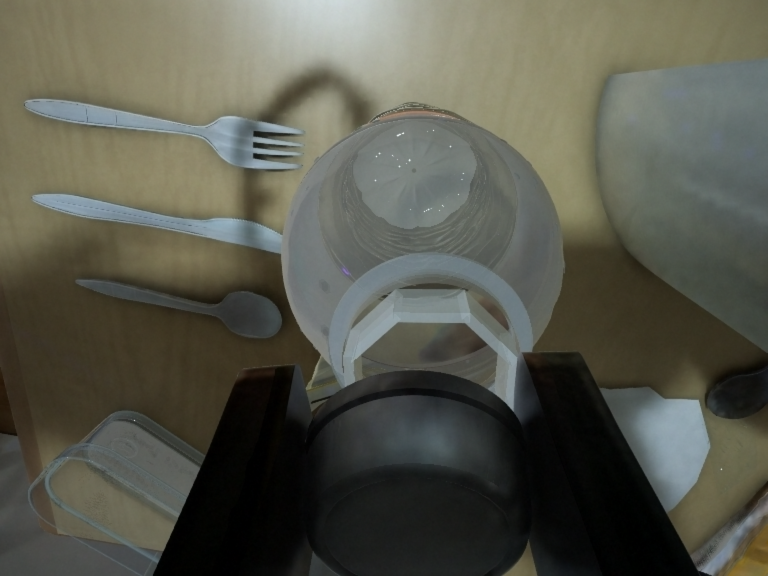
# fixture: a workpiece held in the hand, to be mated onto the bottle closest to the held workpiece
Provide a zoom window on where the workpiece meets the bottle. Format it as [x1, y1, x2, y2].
[230, 186, 620, 576]
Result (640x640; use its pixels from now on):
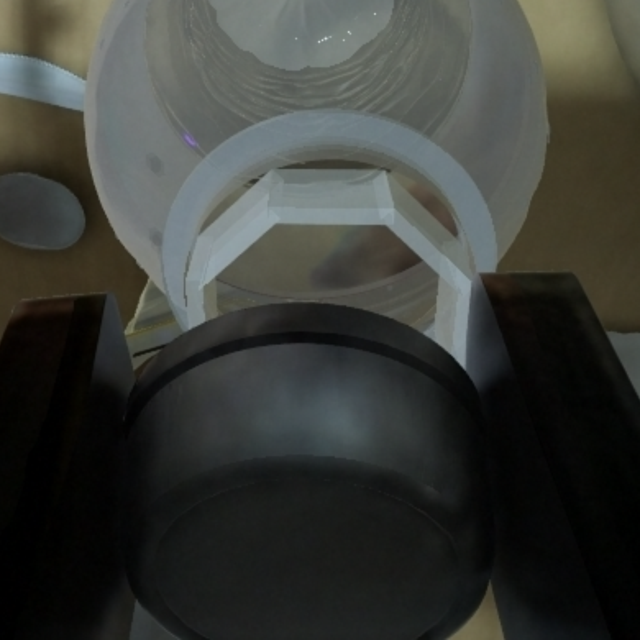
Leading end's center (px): (302, 443)
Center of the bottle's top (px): (328, 334)
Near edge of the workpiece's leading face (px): (295, 300)
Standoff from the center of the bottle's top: 3.4 mm
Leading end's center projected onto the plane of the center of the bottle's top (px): (302, 413)
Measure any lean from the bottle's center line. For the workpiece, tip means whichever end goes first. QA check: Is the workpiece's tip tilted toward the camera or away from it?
The tip is tilted 5° toward the camera.
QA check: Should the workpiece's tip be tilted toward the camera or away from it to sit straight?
The tip should be tilted 5° away from the camera.
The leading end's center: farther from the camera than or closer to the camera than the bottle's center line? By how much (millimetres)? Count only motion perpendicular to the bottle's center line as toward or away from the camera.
8.4 mm farther
